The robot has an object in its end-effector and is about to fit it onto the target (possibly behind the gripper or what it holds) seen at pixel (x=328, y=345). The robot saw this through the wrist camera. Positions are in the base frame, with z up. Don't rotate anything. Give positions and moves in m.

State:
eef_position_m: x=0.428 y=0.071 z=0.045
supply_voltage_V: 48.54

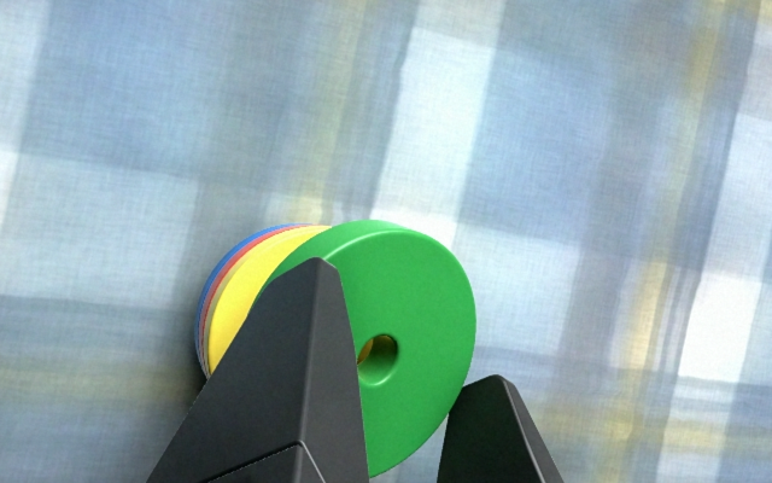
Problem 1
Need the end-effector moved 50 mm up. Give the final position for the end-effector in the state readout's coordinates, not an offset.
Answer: x=0.428 y=0.071 z=0.095
